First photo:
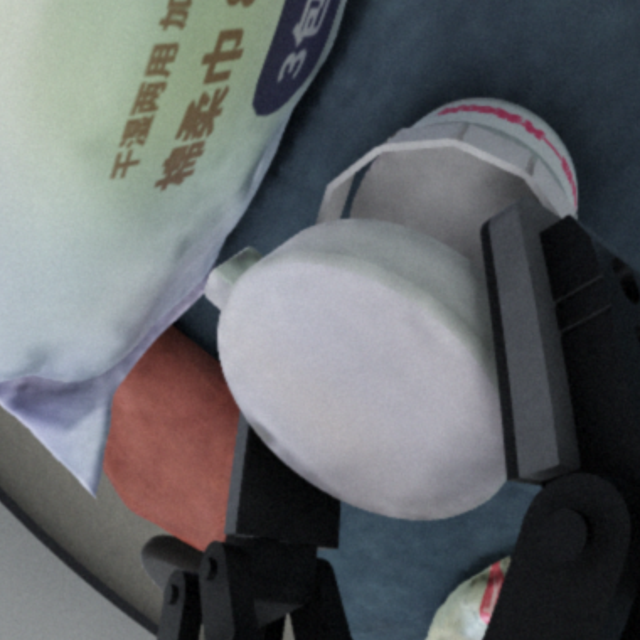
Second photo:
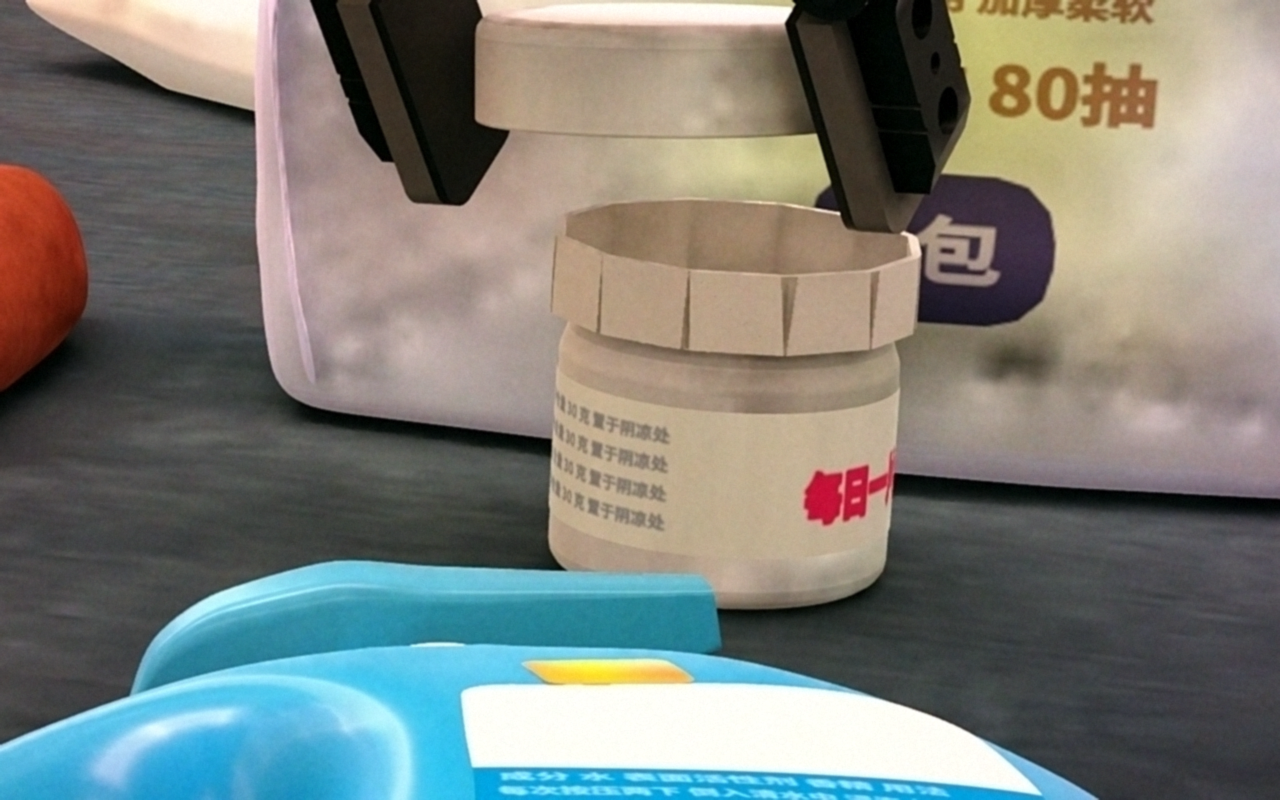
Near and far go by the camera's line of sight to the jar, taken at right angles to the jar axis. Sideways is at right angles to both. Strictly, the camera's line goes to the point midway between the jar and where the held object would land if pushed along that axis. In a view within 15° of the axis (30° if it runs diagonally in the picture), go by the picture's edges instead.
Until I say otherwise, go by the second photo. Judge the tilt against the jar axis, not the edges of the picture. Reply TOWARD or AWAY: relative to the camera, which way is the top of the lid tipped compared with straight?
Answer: AWAY
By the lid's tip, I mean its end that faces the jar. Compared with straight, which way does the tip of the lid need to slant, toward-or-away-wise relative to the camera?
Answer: Away from the camera
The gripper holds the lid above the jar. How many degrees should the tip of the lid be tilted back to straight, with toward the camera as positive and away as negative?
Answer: -5.5°
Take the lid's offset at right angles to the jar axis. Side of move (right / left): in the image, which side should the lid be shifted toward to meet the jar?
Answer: Right
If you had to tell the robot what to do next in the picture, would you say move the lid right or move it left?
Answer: I'd say move it right.
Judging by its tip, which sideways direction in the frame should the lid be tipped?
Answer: Left
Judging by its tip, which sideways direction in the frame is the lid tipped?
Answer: Right
